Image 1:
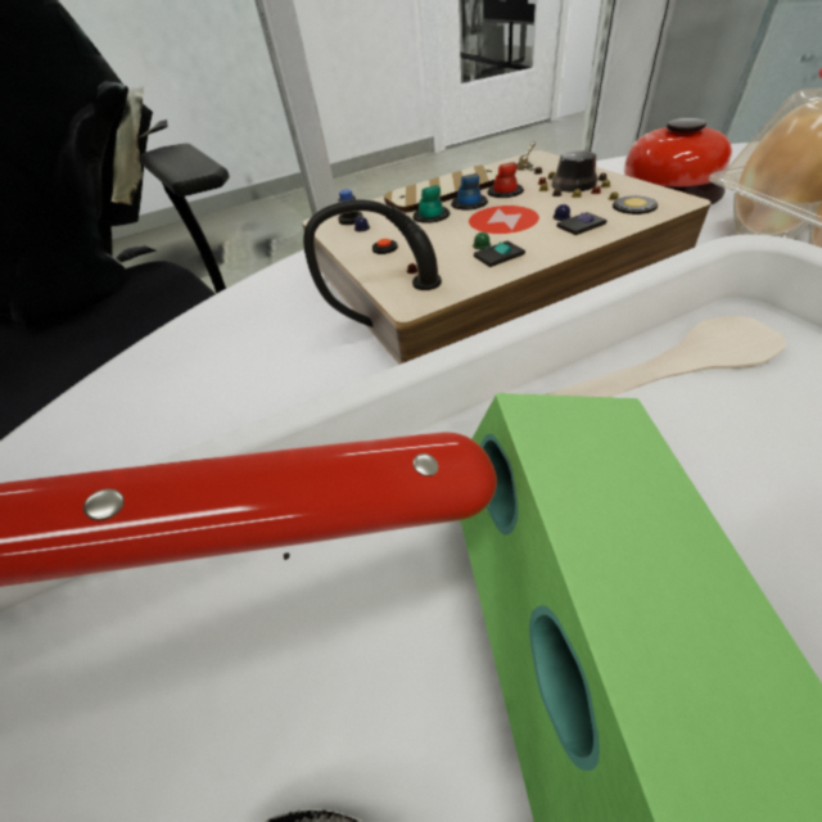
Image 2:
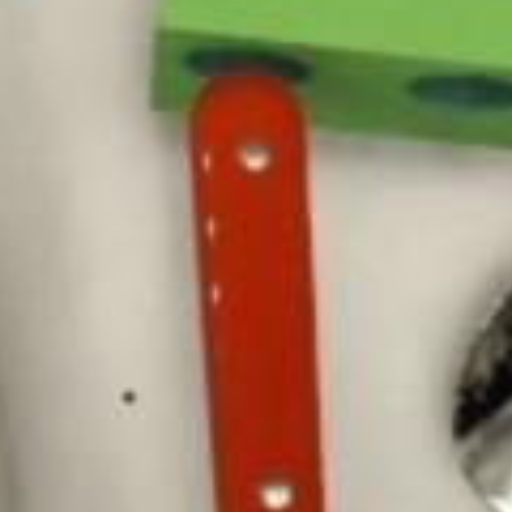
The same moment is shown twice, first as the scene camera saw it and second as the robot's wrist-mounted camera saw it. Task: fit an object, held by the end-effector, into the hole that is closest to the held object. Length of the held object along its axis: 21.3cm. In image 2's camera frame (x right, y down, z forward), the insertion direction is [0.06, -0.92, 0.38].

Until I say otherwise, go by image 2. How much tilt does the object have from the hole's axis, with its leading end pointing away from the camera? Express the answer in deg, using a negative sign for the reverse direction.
+1
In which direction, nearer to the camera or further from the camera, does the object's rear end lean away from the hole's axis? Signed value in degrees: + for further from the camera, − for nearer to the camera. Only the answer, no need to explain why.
-1
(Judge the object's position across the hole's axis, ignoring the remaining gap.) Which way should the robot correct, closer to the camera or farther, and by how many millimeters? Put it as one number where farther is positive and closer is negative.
+4 mm
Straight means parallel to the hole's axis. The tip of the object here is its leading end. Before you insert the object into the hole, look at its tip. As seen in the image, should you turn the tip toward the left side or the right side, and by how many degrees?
The right side, 8 degrees
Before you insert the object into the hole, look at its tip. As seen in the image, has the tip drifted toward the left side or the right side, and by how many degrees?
The left side, 8 degrees
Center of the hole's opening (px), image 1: (496, 482)
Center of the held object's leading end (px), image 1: (490, 469)
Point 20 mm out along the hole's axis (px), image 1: (407, 484)
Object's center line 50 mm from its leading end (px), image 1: (234, 502)
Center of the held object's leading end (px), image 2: (242, 71)
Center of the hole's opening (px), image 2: (247, 67)
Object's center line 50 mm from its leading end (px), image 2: (261, 378)
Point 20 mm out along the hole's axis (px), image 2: (237, 181)
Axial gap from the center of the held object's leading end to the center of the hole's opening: 2 mm
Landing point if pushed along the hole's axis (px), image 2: (244, 57)
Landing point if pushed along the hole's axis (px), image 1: (501, 469)
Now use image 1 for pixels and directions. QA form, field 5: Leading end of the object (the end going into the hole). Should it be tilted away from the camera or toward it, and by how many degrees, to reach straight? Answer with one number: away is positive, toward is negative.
-6°
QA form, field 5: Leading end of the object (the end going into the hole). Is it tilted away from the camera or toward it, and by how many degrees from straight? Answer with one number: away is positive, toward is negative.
6°
